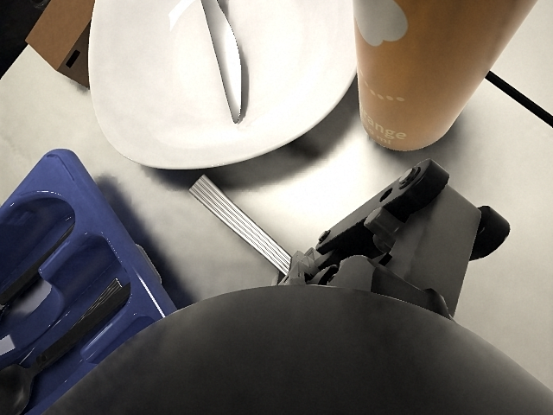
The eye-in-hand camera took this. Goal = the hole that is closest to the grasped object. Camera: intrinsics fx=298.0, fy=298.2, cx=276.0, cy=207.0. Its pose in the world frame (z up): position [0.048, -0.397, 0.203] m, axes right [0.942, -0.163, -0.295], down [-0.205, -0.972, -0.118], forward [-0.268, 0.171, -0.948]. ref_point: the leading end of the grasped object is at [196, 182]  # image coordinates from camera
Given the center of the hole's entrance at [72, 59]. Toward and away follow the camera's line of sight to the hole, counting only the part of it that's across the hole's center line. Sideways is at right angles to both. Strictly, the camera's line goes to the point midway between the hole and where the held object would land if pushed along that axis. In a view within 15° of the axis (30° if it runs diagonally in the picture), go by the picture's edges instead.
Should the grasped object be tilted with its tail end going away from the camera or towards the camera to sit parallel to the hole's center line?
away
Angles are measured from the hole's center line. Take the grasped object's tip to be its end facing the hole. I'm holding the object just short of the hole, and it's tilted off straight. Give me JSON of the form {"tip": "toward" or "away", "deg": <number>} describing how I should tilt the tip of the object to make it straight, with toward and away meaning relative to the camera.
{"tip": "toward", "deg": 3.5}
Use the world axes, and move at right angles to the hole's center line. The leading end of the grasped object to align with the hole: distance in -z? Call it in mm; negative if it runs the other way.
8
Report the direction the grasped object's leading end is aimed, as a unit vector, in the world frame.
[-0.65, 0.76, -0.06]
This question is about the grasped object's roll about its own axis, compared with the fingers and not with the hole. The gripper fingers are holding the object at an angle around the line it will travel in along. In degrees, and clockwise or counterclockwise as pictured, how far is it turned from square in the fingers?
11.6 degrees, clockwise
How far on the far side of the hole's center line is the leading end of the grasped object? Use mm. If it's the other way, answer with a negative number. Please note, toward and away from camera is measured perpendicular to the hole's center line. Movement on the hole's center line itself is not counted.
-7
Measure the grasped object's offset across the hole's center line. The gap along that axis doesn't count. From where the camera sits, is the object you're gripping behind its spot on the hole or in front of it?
In front
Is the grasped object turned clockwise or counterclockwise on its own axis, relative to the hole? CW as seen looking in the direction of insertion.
clockwise
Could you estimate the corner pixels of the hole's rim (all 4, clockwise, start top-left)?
[75, 49], [80, 52], [70, 68], [64, 65]
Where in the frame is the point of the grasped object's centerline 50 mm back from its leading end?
[246, 229]
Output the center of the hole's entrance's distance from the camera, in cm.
34.0 cm
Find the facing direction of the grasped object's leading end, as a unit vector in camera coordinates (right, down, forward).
[-0.71, -0.60, 0.36]
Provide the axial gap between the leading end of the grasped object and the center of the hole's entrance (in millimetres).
178 mm
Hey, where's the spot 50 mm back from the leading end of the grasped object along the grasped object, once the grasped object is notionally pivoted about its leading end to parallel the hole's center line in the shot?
[247, 230]
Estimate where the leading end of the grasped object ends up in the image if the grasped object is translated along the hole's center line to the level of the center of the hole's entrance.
[61, 56]
